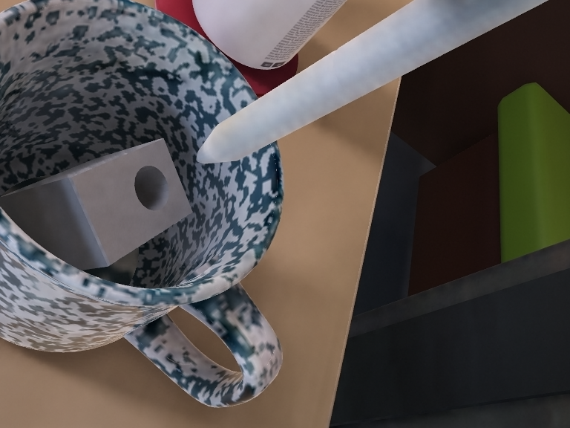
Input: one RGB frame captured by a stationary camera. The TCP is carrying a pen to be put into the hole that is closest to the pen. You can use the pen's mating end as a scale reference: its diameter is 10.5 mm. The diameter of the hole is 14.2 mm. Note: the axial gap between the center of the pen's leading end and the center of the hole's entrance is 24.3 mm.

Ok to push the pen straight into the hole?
No. Tilt the pen's back end 8° toward the bottom of the picture and 15° to the far side, pivoting on its leading end. Move the pen 4.8 mm toward the bottom of the picture and 4.1 mm to the far side. Then slide it straight in.
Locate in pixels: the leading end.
(198, 159)
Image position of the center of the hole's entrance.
(152, 188)
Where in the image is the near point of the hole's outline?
(135, 192)
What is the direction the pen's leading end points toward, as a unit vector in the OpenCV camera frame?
[-0.63, 0.22, 0.74]
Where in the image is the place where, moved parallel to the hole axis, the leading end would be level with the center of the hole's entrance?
(138, 175)
